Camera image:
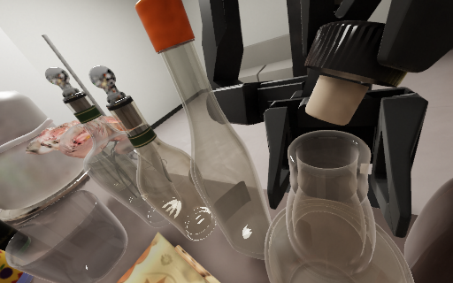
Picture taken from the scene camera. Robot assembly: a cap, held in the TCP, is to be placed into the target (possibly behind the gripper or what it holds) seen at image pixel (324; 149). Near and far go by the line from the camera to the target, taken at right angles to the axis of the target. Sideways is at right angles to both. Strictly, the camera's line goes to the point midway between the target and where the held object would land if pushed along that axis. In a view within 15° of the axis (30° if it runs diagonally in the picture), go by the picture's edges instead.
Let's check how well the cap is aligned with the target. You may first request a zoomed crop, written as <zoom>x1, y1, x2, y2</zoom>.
<zoom>220, 10, 410, 200</zoom>
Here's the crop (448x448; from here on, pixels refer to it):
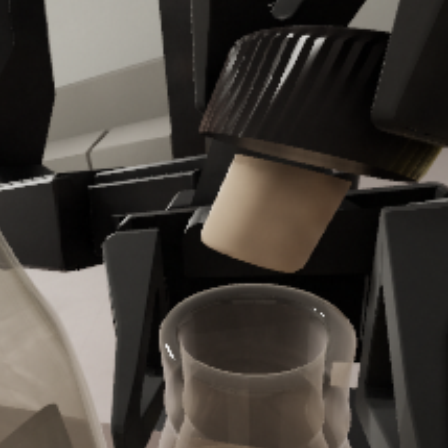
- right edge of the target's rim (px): [328, 329]
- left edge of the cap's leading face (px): [198, 238]
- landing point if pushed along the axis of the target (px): [247, 327]
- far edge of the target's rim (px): [246, 292]
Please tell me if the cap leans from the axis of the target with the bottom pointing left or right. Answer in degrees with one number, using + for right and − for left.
-25
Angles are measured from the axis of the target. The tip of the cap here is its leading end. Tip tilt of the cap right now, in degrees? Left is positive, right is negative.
+25°
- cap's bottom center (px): [246, 254]
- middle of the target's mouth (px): [247, 328]
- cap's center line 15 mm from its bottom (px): [296, 157]
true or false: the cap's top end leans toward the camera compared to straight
false
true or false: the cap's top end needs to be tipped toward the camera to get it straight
true
